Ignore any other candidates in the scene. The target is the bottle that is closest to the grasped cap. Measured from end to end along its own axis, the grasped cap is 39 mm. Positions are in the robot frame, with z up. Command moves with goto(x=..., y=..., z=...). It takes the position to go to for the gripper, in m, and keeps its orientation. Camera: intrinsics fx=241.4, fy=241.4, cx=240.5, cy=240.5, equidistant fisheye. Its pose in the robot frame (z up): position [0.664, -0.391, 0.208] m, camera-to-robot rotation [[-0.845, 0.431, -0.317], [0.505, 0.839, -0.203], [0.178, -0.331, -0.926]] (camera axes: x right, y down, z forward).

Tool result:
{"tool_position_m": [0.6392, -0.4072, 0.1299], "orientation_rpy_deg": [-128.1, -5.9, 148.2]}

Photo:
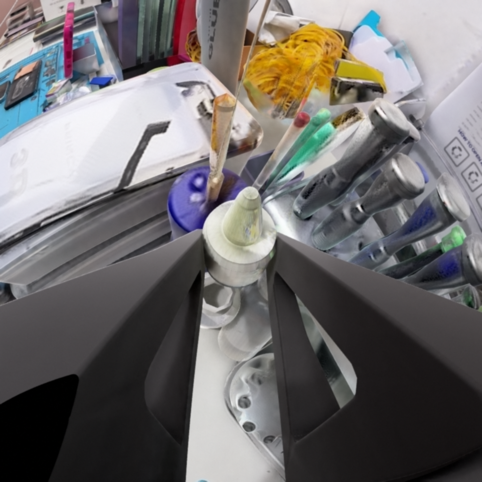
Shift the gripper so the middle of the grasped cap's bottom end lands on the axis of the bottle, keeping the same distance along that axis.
goto(x=0.6464, y=-0.4019, z=0.1299)
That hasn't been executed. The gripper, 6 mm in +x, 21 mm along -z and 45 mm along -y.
goto(x=0.6452, y=-0.4522, z=0.1089)
